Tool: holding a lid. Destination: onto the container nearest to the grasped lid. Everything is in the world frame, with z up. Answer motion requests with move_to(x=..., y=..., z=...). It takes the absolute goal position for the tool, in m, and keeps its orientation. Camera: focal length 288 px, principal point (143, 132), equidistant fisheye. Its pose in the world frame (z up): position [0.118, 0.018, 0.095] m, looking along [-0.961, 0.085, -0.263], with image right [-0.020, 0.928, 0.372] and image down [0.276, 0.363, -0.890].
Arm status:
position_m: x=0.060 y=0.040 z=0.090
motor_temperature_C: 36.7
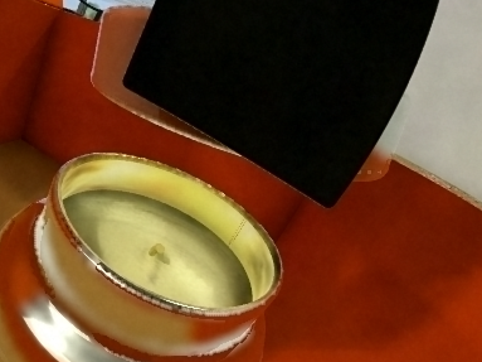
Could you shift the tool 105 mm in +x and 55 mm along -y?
move_to(x=0.165, y=-0.015, z=0.090)
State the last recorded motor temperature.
36.7 C
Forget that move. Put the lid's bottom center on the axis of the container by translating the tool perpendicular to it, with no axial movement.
move_to(x=0.060, y=0.037, z=0.090)
